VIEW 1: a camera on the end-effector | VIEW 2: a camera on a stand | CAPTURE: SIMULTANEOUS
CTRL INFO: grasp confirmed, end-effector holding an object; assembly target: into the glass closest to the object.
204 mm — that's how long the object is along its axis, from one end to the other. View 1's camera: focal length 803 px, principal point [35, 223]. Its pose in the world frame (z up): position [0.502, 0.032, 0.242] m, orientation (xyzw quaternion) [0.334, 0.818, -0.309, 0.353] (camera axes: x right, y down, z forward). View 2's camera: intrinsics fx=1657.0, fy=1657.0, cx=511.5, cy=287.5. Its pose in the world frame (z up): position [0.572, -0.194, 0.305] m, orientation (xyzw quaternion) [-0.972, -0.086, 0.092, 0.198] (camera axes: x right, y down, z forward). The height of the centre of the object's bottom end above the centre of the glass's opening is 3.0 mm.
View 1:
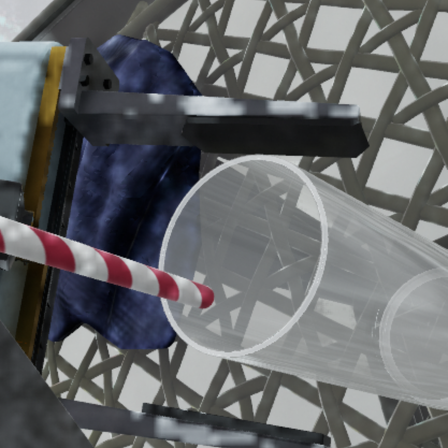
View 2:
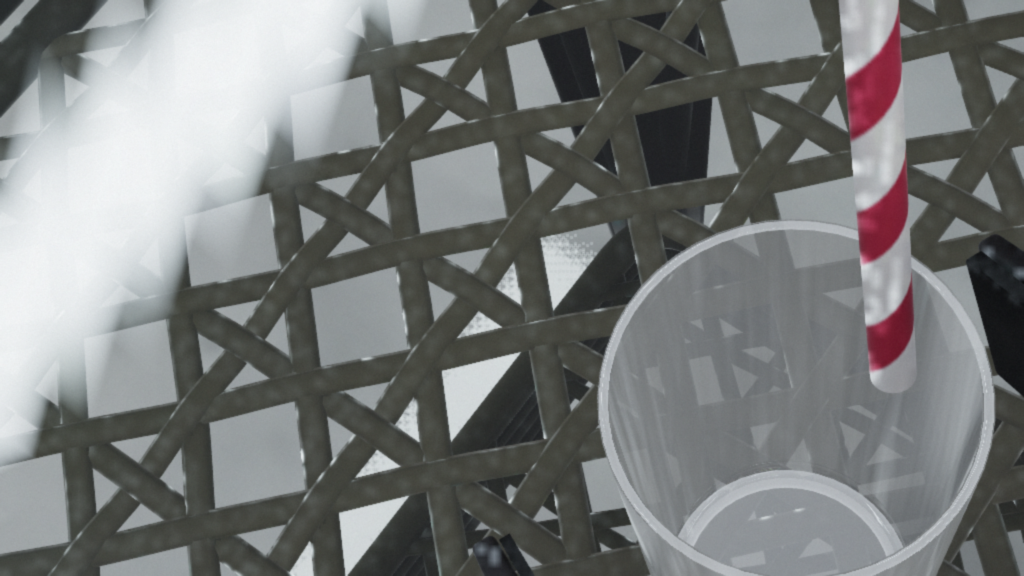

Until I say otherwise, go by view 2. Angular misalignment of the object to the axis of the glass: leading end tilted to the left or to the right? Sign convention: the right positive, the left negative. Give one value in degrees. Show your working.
Leading end at [893, 374]
50 mm back along its center line: [877, 131]
If it were straight, that would be at [920, 223]
The difference has a component of 50.7 px to the left
At about 8.58 px/mm, that's 50.7 / 8.58 = 5.9 mm
Its rear end leans asin(5.9 / 50) = 7° that way, so its leading end points to the right
=> 7

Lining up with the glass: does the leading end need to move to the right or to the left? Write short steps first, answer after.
Leading end at [893, 374], glass at [792, 394]
Gap along the axis ≈ 3.0 mm
Pushed straight in, it lands at [891, 382]
Its miss has a component of 97.5 px to the right
Scale that way ≈ 6.97 px/mm
Offset = 97.5 / 6.97 = 14.0 mm
=> left

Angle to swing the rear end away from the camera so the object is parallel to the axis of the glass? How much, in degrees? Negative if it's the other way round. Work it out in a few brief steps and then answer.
If it were straight, the object would be seen about 21° from end-on
It's seen about 36° from end-on
Its rear end leans 36 - 21 = 15° further from the camera, so its leading end points nearer to the camera
=> -15

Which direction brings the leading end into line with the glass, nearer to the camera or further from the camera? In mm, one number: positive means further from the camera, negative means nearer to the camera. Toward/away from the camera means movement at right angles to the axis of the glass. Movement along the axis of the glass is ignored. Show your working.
View 2: leading end at [893, 374], glass at [792, 394]
View 1: leading end at [203, 297], glass at [233, 253]
Let g be the gap along the axis, d the offset away from view 2's camera, and s the offset to the right in view 2
s ≈ 14.0 mm
In view 2 it looks 3.3 mm out along the axis: 0.34 g + 0.94 d - 0.08 s = 3.3
In view 1 it looks 3.2 mm out along the axis: 0.67 g - 0.69 d + 0.26 s = 3.2
Solving: g = 3.0 mm, d = 3.6 mm
=> -3.6
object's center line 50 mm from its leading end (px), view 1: [107, 267]
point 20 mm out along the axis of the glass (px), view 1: [184, 234]
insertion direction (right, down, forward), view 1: [0.78, 0.27, 0.56]
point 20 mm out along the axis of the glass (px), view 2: [793, 343]
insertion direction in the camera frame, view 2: [0.15, 0.40, 0.90]
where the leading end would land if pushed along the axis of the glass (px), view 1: [210, 299]
